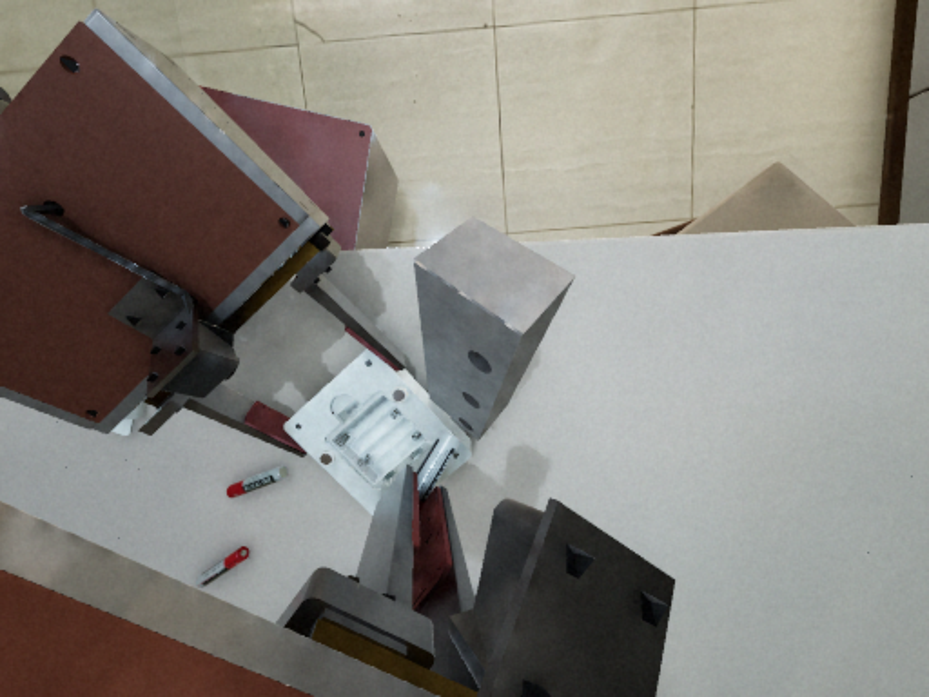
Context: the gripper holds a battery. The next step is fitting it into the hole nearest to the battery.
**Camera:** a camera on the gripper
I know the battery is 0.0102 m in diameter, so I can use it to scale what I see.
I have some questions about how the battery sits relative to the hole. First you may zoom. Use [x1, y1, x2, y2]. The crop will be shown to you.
[370, 340, 560, 530]
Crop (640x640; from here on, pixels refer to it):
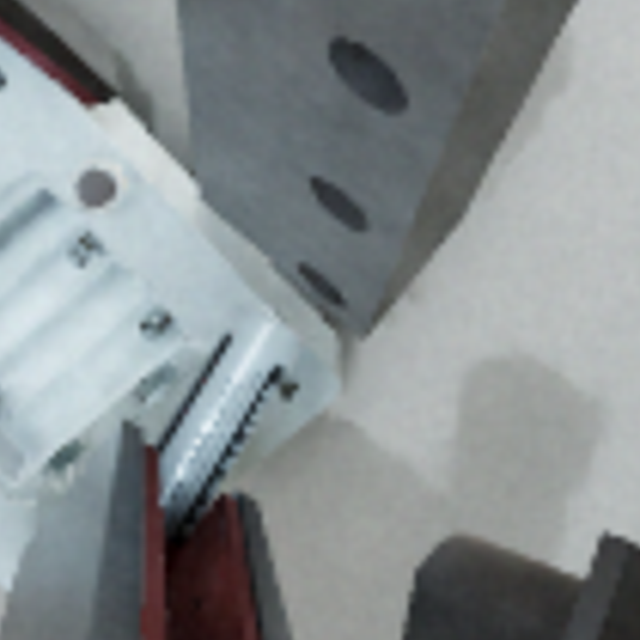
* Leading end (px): (275, 319)
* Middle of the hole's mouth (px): (339, 205)
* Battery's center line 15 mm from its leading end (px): (215, 419)
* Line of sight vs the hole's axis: 71°
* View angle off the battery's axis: 87°
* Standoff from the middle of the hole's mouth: 17.1 mm
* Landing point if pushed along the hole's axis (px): (352, 230)
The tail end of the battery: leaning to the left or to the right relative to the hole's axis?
Right
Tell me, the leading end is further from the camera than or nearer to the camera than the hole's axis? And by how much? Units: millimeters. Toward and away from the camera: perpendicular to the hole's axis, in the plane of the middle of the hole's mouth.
Can't tell exactly from this view: probably between 5.0 mm nearer and 7.0 mm further. I'd look again from closer, or from another side.
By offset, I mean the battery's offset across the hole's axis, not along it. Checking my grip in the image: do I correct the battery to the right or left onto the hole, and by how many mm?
Left, 3.8 mm
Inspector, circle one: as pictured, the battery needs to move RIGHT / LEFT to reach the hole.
Left
